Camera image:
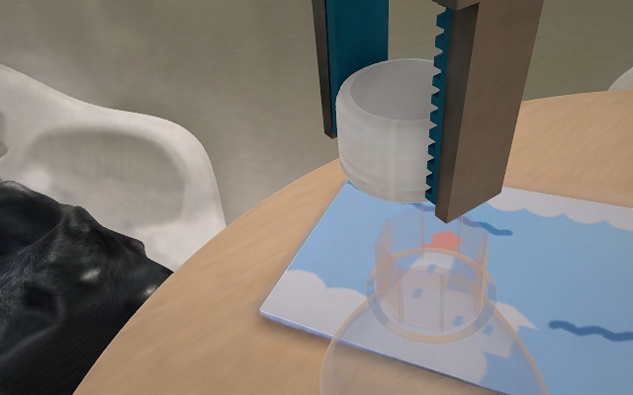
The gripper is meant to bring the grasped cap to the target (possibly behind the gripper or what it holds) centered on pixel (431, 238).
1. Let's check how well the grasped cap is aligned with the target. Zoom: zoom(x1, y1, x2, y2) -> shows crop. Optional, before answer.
zoom(250, 20, 580, 350)
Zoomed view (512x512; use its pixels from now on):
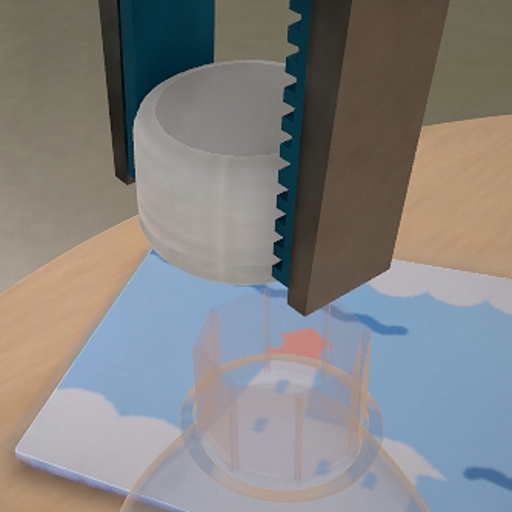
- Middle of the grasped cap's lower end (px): [242, 225]
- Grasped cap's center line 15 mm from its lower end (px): [244, 145]
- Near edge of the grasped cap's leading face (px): [241, 291]
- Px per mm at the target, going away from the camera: 4.1
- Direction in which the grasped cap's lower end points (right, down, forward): [0.08, 0.76, 0.65]
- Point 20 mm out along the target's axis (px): [281, 231]
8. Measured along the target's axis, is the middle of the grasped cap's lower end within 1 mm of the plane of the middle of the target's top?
No
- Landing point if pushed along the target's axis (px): [244, 288]
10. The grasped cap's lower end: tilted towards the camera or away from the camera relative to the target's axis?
Away
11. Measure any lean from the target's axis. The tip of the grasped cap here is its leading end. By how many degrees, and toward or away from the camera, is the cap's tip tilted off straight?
5 degrees, away from the camera.
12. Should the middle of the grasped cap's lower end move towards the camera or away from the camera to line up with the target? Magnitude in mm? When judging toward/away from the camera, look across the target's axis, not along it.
13.4 mm towards
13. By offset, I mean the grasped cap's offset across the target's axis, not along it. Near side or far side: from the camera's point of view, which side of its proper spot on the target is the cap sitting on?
Far side
